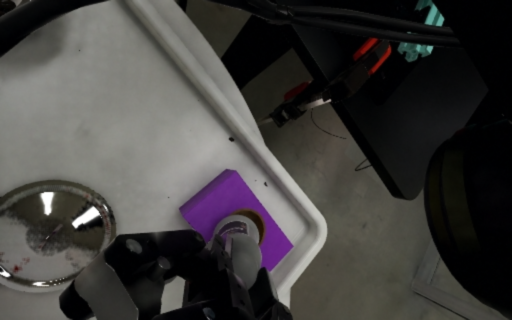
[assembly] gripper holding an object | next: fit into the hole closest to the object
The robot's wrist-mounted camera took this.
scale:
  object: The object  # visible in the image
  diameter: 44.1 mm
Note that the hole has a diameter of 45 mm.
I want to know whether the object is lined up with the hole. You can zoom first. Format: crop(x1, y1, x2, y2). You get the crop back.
crop(140, 150, 310, 320)
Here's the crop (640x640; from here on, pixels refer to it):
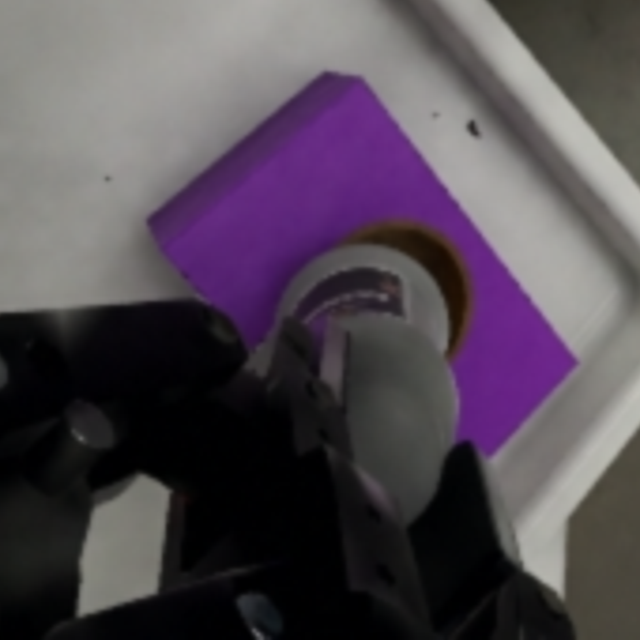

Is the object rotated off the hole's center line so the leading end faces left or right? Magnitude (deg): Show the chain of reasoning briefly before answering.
Leading end at (362, 328)
50 mm back along its center line: (364, 417)
If it were straight, that would be at (440, 403)
The difference has a component of 73.0 px left
At about 4.7 px/mm, that's 73.0 / 4.7 = 15.5 mm
Its tail end leans asin(15.5 / 50) = 18° that way, so its leading end points right
Answer: 18 degrees right

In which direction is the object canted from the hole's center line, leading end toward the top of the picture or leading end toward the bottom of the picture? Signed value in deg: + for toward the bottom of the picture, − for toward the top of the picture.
-1

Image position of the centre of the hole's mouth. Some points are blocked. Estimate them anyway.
(391, 310)

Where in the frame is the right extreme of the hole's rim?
(465, 300)

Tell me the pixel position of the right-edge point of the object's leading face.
(448, 326)

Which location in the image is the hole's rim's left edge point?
(310, 321)

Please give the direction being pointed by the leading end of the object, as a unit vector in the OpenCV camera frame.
[-0.09, -0.04, 1.00]

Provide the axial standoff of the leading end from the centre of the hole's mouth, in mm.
11.7

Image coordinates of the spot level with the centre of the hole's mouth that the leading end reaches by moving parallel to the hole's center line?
(348, 314)
